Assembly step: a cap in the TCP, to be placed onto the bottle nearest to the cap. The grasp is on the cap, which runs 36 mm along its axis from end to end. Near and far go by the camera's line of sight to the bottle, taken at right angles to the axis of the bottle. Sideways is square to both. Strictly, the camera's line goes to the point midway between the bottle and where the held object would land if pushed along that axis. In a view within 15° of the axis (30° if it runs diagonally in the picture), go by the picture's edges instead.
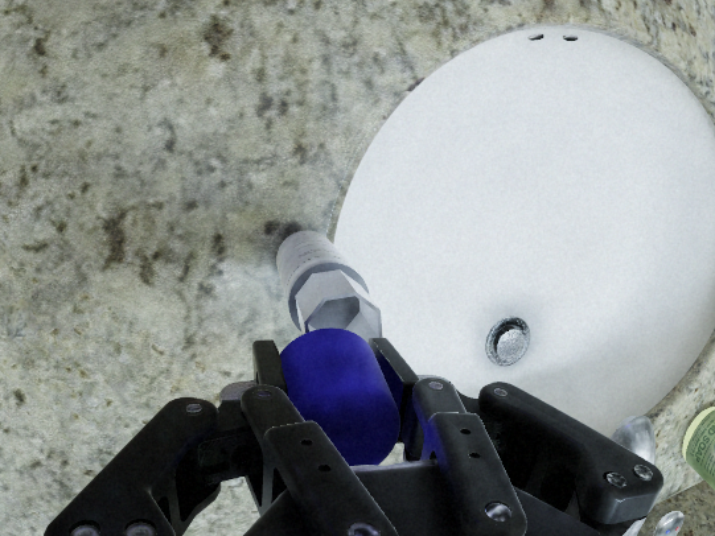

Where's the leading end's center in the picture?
(325, 373)
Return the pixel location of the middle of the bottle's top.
(344, 332)
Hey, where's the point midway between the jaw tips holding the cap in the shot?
(319, 363)
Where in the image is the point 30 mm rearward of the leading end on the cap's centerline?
(342, 433)
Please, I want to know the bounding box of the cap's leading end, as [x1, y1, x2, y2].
[272, 328, 375, 414]
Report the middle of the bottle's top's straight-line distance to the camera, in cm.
17.6 cm
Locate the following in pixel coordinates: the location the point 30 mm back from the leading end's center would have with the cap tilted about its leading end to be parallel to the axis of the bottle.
(340, 420)
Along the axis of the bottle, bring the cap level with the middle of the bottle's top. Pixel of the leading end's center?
(318, 356)
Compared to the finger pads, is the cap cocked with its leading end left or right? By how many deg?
right, 1 degree
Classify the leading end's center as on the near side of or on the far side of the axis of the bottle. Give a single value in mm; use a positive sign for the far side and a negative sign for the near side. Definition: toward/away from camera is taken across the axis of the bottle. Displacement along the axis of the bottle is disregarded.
+4.8
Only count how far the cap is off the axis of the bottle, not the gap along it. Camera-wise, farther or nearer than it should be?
Farther
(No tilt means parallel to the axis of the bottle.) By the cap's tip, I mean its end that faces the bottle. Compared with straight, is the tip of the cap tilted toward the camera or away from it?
The tip is tilted 9° toward the camera.
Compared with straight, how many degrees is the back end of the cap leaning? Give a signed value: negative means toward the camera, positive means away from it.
+9°
